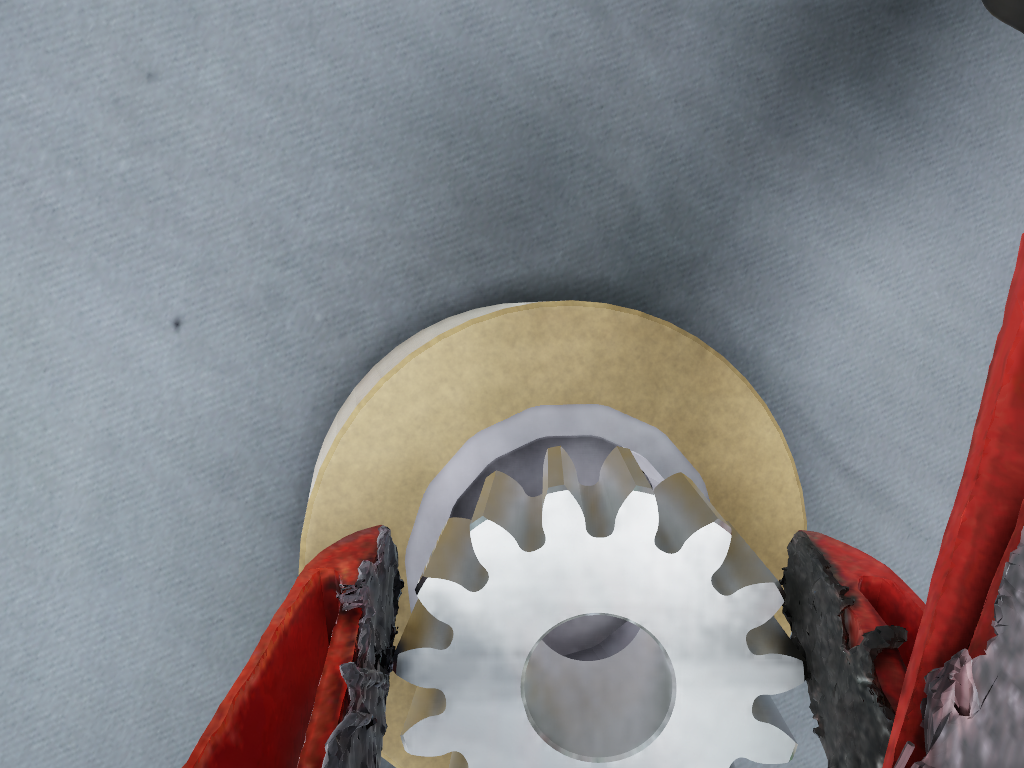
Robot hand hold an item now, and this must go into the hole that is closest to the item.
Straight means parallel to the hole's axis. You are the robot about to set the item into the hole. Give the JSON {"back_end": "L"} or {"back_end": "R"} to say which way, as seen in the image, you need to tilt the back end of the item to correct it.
{"back_end": "R"}

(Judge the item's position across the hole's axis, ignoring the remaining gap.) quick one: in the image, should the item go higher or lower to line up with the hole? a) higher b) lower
b

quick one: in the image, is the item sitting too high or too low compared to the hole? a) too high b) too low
a

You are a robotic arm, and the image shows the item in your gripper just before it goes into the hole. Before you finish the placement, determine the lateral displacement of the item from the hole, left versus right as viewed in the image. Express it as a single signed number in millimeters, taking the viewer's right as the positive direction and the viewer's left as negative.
-4.9 mm
